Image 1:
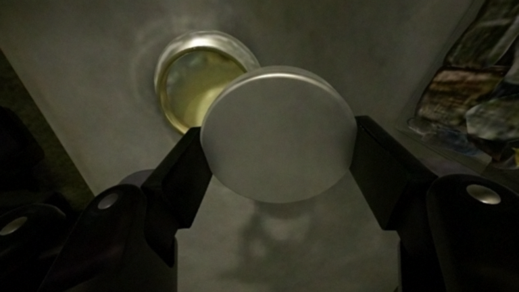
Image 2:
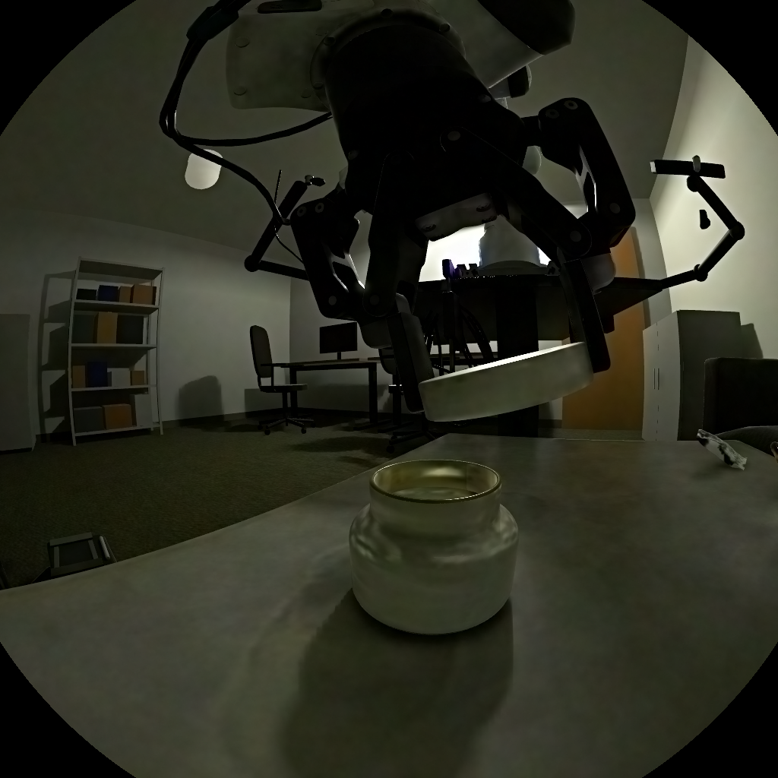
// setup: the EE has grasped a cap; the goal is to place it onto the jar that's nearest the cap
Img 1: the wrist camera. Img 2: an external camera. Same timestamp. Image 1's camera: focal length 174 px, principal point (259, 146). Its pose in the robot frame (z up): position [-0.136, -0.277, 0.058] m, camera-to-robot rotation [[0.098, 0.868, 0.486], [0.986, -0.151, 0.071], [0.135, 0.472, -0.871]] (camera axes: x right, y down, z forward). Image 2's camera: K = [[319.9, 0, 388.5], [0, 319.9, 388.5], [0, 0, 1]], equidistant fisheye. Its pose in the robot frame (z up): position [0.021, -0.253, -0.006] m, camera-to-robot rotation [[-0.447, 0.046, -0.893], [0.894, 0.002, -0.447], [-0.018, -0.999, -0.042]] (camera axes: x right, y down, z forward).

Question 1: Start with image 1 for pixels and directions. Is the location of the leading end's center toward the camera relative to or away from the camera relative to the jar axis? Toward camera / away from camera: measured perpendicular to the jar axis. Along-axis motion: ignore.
Away

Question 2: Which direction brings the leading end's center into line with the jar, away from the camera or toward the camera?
Toward

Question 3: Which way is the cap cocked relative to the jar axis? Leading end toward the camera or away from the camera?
Toward

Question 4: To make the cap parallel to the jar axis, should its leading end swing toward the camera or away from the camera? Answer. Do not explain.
Away

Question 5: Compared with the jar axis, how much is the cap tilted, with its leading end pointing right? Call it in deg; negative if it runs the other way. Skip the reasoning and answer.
12

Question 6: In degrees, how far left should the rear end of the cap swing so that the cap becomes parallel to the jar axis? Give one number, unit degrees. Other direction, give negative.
-12

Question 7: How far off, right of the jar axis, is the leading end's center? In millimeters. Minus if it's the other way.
33.9

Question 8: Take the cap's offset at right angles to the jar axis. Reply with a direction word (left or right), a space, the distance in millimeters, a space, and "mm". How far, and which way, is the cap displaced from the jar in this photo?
right 33.9 mm

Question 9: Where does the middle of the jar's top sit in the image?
(208, 102)

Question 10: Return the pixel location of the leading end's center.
(275, 138)

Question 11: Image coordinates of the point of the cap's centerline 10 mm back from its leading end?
(275, 150)

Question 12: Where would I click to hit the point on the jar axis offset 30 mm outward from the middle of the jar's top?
(201, 118)

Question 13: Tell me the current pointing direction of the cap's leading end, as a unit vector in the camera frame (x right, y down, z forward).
[0.08, -0.56, 0.82]

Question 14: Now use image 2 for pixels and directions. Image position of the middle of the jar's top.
(435, 476)

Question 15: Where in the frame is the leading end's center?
(509, 396)

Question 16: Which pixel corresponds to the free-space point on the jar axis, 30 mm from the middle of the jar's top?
(435, 409)

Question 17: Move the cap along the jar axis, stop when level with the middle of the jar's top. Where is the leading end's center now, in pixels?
(505, 492)

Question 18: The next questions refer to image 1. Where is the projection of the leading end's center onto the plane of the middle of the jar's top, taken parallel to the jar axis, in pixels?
(263, 114)
